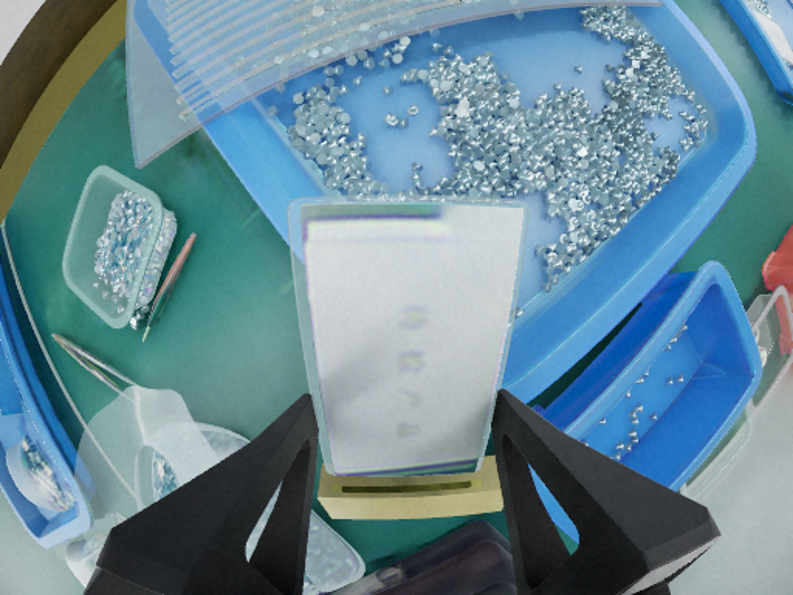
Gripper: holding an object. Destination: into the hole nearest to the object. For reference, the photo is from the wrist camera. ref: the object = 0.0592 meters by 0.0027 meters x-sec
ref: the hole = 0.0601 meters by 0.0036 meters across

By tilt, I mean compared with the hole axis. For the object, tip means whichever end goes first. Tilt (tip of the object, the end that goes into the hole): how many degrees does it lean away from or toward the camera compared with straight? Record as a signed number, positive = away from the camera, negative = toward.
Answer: -9°

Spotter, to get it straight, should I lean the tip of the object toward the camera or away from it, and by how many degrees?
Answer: Away from the camera, 9°

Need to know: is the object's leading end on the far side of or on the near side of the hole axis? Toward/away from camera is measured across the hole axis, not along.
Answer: Near side

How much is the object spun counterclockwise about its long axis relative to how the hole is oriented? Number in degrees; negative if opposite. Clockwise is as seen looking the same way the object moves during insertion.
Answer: +1

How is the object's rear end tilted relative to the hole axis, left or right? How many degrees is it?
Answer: 6° right
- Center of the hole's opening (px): (406, 488)
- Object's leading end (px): (403, 474)
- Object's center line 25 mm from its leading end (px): (404, 432)
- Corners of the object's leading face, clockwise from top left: (328, 470), (477, 468), (478, 473), (327, 476)
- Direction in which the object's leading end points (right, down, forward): [-0.01, 0.90, 0.43]
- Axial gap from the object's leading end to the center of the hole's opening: 28.6 mm
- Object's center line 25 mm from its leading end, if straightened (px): (398, 441)
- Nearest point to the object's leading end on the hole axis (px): (401, 460)
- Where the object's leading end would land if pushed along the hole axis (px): (407, 501)
